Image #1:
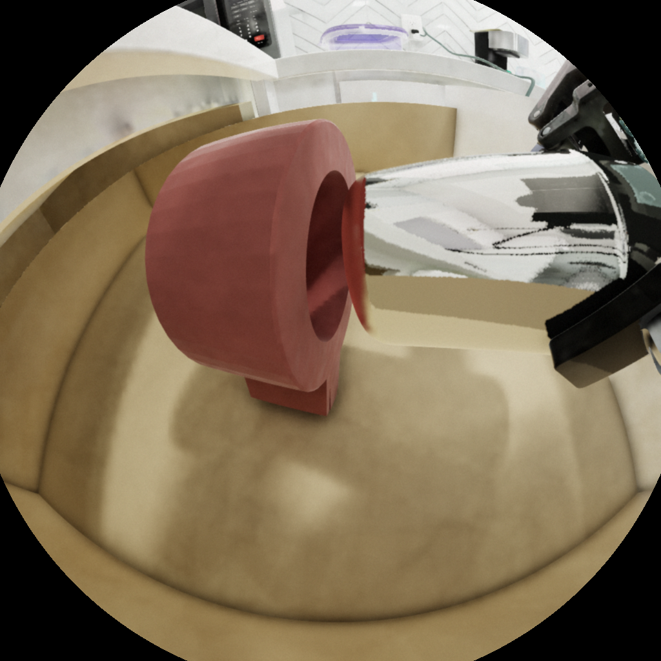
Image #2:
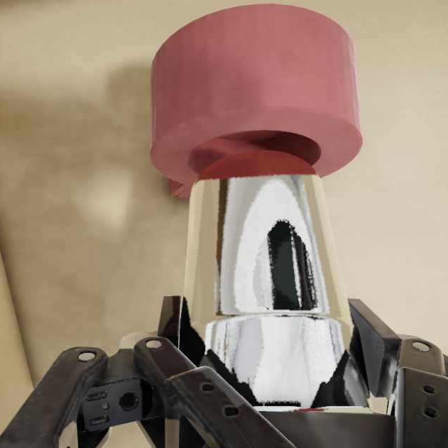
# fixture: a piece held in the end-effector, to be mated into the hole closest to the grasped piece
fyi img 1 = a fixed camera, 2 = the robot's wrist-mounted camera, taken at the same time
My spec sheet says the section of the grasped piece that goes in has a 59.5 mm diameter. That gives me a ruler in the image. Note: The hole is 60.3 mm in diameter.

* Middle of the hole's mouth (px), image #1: x=337, y=256
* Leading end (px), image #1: x=370, y=259
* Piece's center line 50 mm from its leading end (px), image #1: x=517, y=252
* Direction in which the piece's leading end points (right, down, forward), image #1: [-0.89, 0.00, 0.45]
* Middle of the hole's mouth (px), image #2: x=252, y=160
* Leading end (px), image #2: x=254, y=185
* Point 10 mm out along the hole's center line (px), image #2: x=253, y=181
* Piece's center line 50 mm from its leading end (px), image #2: x=261, y=290
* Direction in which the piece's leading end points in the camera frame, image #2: [0.00, -0.91, 0.41]
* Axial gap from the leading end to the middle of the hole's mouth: 11.8 mm
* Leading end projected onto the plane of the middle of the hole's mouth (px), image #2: x=253, y=160
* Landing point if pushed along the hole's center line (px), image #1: x=337, y=256
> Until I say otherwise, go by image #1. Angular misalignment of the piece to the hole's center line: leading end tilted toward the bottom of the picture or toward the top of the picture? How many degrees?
Down, 10.9°
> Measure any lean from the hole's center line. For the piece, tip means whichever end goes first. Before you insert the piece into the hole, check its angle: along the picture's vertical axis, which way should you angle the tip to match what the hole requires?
Up
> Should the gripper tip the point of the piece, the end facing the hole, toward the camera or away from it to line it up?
Toward the camera
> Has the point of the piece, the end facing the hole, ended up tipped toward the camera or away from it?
Away from it
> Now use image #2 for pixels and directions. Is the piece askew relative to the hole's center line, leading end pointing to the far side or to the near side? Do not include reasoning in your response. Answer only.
Far side
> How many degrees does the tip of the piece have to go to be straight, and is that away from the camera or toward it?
15.0°, toward the camera
